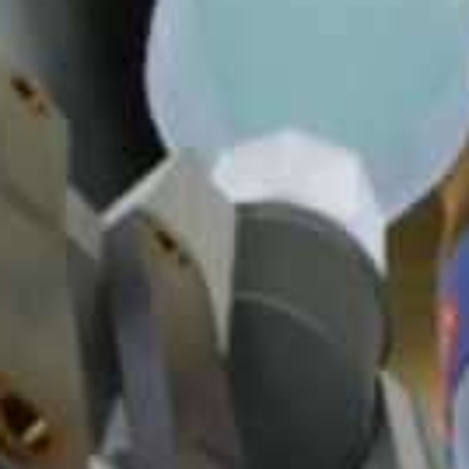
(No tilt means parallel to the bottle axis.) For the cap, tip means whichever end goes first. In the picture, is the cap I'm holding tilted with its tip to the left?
No
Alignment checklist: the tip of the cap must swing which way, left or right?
left
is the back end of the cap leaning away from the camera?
no
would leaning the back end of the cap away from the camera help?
yes
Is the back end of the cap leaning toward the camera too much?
Yes
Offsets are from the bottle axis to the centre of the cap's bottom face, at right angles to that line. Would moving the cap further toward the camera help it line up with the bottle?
Yes
